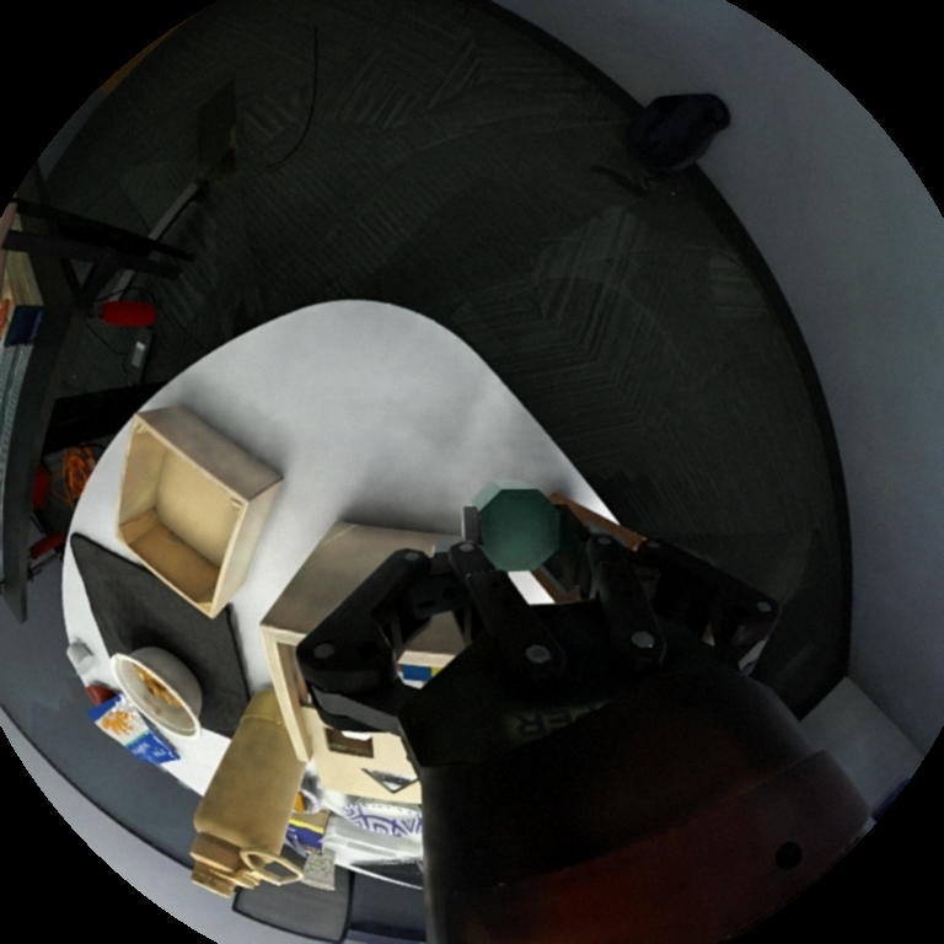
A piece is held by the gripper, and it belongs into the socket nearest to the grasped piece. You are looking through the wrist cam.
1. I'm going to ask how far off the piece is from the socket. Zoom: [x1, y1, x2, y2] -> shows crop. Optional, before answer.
[400, 450, 710, 760]
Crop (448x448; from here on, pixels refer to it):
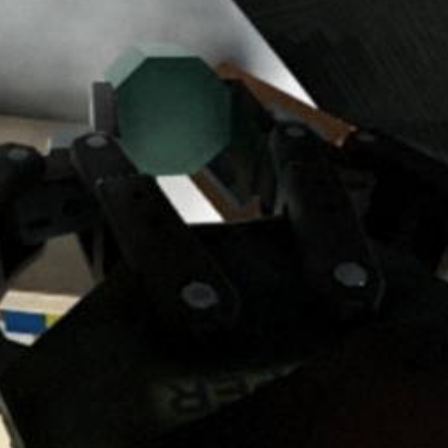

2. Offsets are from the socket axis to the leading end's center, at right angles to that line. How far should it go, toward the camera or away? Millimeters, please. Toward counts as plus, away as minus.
-16.1 mm

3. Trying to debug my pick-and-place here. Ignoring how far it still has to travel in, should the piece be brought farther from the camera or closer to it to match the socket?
Farther

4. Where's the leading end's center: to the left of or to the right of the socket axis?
left

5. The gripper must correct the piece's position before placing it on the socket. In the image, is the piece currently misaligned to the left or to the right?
To the left

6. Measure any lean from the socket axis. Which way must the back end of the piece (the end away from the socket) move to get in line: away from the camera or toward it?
Toward it

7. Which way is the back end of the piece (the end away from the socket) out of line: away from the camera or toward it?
Away from the camera

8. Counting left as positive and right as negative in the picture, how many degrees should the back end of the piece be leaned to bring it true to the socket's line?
-6°

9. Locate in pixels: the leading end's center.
(199,140)

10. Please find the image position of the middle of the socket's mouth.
(258,152)

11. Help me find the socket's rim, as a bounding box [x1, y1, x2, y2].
[203, 106, 321, 206]

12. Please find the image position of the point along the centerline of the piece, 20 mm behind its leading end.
(160,100)

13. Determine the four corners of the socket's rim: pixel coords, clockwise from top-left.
(203,165), (270,106), (321,136), (242,206)

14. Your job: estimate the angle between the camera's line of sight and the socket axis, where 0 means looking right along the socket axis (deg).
57

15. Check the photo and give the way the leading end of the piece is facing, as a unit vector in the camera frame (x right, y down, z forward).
[0.69, 0.71, 0.11]

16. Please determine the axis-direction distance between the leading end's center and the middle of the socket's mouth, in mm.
29.8

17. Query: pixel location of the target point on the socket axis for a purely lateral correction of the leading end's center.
(219,98)

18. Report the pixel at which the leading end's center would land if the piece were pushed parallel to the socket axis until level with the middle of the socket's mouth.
(242,194)

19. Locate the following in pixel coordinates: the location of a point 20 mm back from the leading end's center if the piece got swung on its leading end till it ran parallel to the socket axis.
(166,98)
